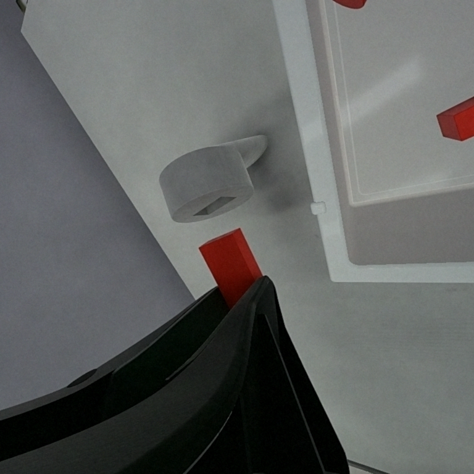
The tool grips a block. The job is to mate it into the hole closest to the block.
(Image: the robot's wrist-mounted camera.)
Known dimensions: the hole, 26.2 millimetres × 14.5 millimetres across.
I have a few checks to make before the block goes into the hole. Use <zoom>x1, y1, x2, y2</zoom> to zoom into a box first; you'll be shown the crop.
<zoom>150, 180, 310, 340</zoom>
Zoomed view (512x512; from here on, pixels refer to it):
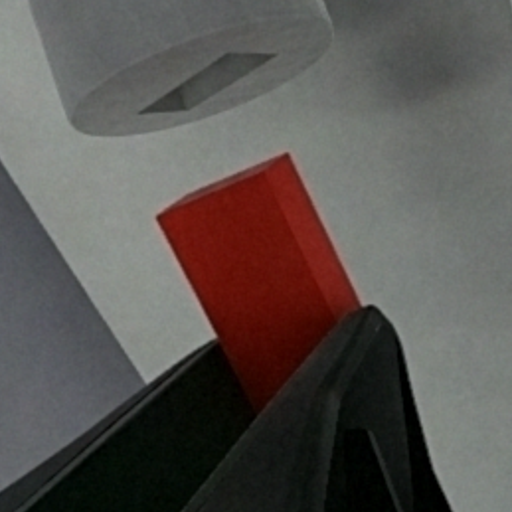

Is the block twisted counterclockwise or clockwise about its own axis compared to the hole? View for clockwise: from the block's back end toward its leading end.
Clockwise

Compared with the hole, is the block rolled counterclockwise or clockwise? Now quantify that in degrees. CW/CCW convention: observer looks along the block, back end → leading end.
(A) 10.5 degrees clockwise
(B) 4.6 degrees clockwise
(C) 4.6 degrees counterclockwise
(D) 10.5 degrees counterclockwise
A

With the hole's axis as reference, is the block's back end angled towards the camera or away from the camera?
Away

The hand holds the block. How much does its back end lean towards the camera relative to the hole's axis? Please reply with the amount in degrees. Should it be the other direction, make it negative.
-13.8

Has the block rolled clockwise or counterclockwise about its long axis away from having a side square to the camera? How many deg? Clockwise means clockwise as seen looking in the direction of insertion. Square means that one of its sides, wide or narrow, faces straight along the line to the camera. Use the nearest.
Counterclockwise, 31.2 degrees

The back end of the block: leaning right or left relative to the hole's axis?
Right

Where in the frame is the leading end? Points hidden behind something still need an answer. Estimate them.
[221, 183]

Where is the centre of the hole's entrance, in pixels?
[206, 84]

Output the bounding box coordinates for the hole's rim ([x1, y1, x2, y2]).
[135, 52, 279, 114]

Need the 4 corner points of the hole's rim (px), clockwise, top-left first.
[135, 114], [228, 52], [279, 54], [188, 110]

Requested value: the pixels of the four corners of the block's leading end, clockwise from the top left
[153, 216], [186, 193], [289, 150], [263, 171]

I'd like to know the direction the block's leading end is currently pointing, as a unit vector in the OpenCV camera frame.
[-0.43, -0.89, -0.14]

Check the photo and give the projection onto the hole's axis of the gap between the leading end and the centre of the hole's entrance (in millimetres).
18.6 mm

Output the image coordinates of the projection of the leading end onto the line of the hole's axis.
[239, 176]

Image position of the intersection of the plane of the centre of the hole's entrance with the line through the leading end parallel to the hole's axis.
[188, 91]

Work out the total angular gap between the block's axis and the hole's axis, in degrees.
15.2 degrees
